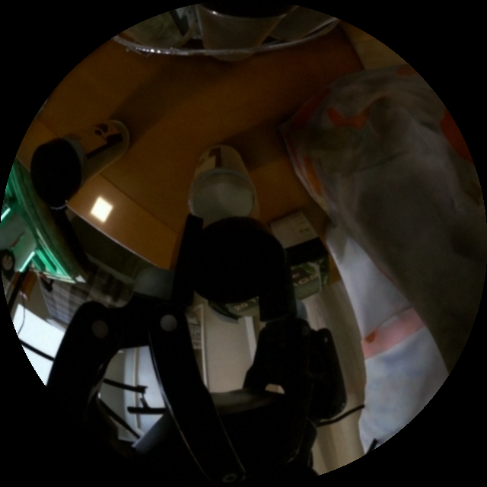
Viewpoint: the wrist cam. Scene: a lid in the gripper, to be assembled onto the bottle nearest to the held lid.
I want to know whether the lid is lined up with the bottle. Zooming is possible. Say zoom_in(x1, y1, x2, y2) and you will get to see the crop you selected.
zoom_in(120, 100, 330, 310)
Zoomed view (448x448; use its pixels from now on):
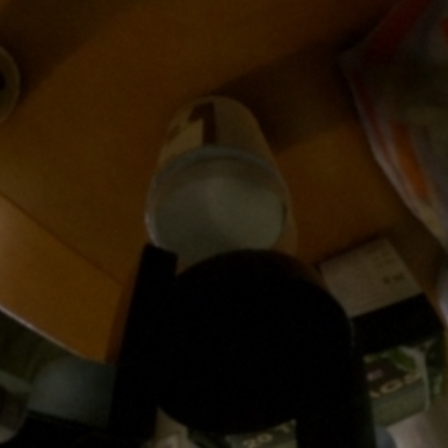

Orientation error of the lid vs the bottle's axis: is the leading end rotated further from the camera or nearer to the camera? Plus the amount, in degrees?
further, 9°

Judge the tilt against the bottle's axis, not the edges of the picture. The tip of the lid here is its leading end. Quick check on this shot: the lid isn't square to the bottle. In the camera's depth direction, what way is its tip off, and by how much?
Away from the camera, 9°

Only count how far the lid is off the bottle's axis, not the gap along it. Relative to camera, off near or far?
Far

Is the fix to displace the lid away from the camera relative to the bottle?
No

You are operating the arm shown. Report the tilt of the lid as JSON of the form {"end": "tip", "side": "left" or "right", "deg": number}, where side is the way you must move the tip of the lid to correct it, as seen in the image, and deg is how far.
{"end": "tip", "side": "right", "deg": 7}

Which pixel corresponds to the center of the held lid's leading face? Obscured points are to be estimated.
(243,336)

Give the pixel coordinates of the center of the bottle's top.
(219,220)

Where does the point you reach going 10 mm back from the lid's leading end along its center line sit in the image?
(253,365)

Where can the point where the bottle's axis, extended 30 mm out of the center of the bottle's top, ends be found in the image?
(225,290)

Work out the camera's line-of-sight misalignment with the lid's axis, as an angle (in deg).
41°

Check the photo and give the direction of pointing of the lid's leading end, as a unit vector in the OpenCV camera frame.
[-0.25, -0.56, 0.79]

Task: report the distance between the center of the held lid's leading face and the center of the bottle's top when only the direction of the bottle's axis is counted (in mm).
35.0 mm

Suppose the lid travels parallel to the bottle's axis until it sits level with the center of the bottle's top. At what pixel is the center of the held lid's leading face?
(231,248)

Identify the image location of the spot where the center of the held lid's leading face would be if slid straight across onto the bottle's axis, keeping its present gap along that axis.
(226,306)

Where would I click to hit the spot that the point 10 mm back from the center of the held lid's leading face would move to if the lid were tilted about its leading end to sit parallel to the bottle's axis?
(247,371)

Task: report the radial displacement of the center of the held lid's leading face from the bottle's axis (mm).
10.8 mm
